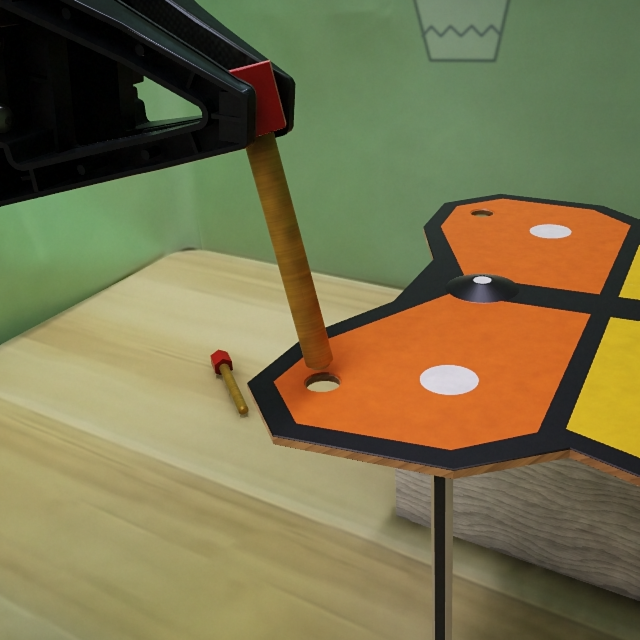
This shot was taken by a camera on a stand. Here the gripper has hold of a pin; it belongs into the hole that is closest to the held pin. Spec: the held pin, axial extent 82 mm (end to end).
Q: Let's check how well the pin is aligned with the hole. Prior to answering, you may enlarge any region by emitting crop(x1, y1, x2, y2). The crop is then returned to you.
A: crop(250, 250, 410, 410)
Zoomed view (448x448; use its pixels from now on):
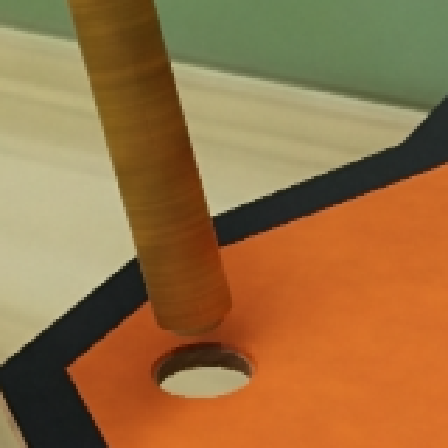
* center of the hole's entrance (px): (203, 369)
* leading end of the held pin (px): (198, 325)
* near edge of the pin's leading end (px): (198, 341)
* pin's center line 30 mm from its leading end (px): (122, 45)
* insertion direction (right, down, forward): [0.06, 0.90, 0.44]
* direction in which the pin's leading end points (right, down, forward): [0.24, 0.91, 0.34]
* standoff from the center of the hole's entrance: 0.004 m
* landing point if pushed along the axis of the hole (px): (200, 357)
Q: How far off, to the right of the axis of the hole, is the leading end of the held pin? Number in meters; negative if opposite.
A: 0.000
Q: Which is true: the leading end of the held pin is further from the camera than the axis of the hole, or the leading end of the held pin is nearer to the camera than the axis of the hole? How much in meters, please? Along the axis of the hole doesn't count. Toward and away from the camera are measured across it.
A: further, 0.002 m
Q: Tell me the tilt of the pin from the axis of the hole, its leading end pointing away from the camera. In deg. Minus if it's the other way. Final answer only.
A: -6
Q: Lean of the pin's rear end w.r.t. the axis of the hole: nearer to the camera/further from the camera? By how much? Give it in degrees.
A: further, 6°
